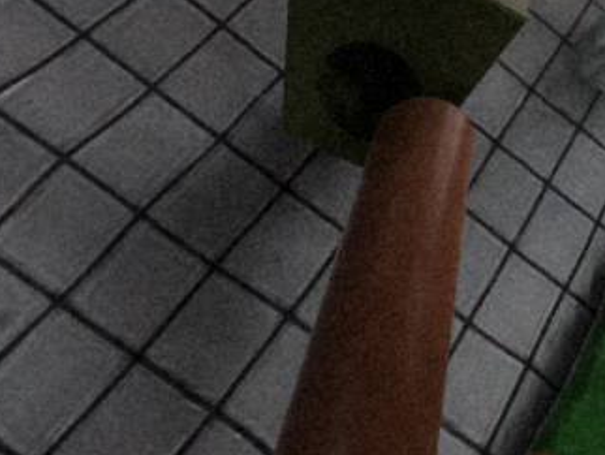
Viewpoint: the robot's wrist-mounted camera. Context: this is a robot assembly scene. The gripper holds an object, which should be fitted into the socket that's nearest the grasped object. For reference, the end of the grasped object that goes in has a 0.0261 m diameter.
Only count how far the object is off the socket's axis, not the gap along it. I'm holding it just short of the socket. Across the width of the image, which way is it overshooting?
To the right.

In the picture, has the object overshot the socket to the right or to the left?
It has overshot to the right.
